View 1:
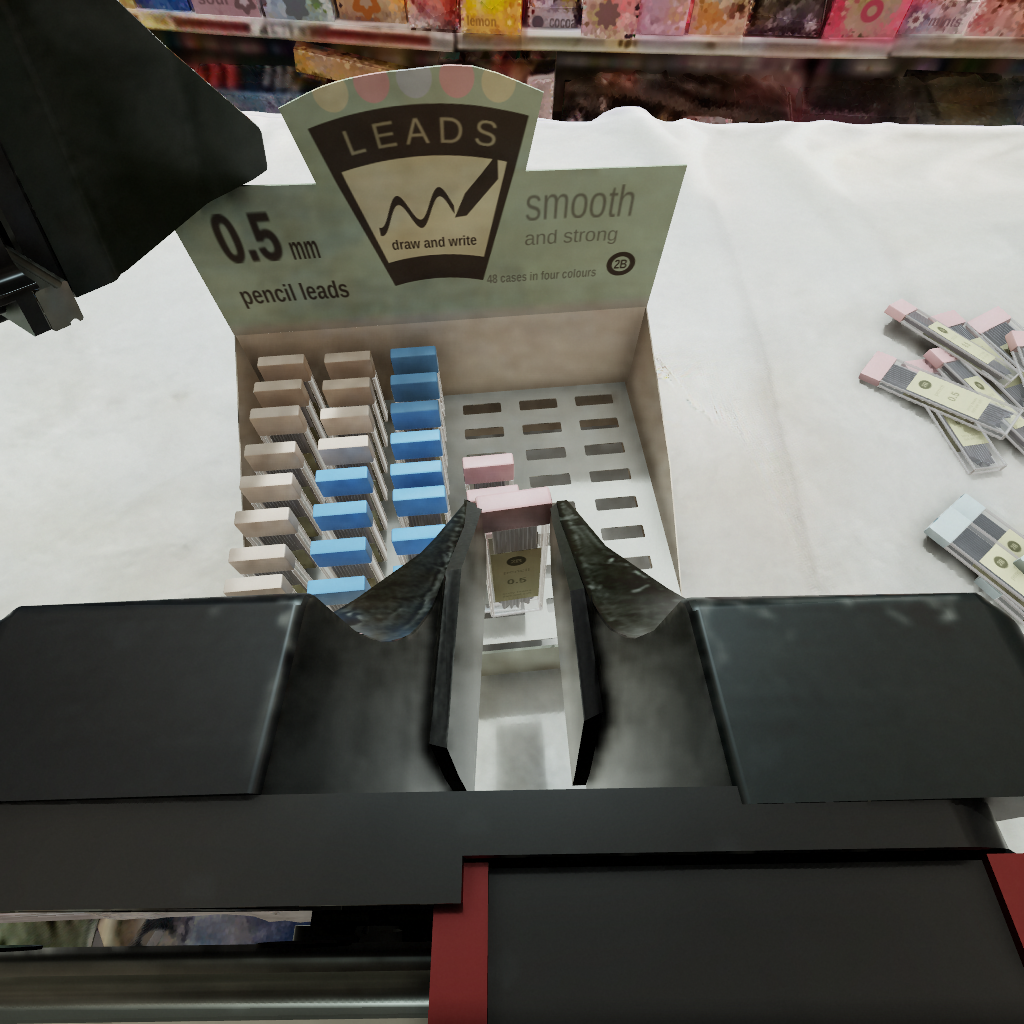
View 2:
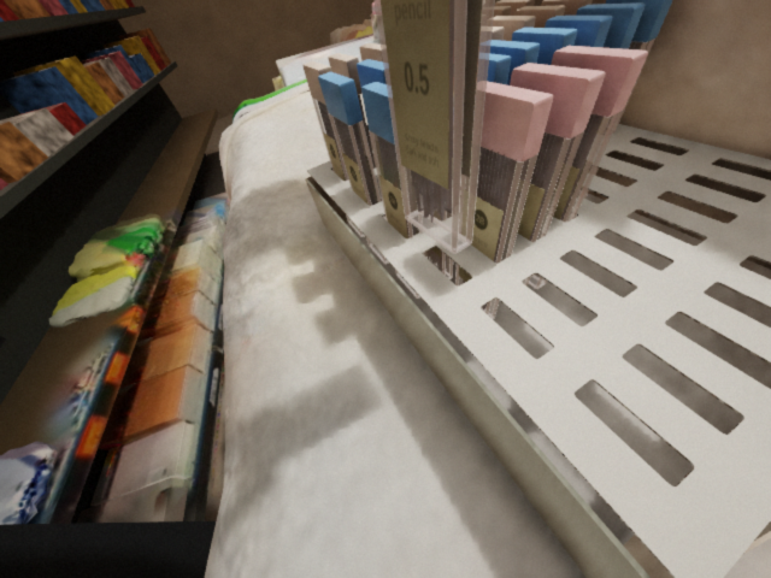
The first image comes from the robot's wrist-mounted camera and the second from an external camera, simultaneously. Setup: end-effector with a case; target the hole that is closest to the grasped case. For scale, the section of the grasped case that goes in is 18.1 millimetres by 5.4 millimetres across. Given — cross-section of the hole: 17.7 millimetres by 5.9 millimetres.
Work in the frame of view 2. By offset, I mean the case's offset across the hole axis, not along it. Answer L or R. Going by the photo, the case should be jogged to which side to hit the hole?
R

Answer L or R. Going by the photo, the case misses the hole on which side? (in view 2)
L

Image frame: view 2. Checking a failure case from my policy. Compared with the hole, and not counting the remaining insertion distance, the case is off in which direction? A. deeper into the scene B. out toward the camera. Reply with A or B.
B

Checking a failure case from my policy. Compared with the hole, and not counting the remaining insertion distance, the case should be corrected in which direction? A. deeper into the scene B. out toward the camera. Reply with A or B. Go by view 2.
A

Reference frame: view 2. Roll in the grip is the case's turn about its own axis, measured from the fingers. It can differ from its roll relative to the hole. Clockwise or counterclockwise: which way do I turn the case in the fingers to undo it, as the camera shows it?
clockwise

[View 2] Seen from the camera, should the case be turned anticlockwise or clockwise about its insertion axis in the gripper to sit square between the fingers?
Clockwise

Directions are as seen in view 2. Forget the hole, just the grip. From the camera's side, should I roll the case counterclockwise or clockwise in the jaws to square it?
clockwise

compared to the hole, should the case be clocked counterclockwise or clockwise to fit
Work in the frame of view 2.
clockwise

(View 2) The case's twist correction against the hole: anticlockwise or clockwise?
The twist correction is clockwise.

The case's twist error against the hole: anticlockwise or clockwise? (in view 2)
The twist error is anticlockwise.
